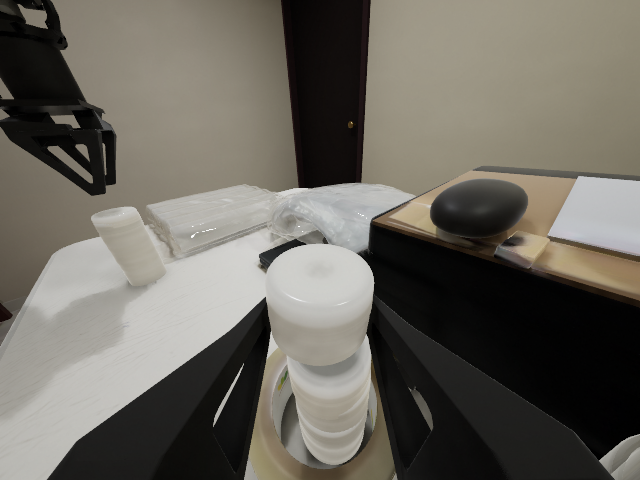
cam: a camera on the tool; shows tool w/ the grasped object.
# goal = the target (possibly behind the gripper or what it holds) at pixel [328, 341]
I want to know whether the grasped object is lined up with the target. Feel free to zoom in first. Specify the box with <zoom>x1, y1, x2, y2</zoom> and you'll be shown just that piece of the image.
<zoom>200, 210, 410, 420</zoom>
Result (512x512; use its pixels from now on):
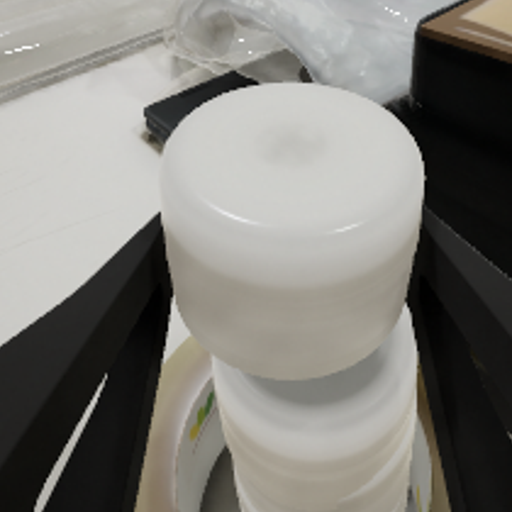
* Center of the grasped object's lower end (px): (290, 261)
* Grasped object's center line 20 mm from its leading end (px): (291, 197)
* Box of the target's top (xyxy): [215, 246, 411, 428]
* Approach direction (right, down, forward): [0.04, 0.88, 0.47]

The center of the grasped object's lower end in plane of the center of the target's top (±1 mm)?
No
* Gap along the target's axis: 22 mm
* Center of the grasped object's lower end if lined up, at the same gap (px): (310, 260)
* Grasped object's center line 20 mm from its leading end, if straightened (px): (285, 195)
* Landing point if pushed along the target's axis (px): (294, 322)
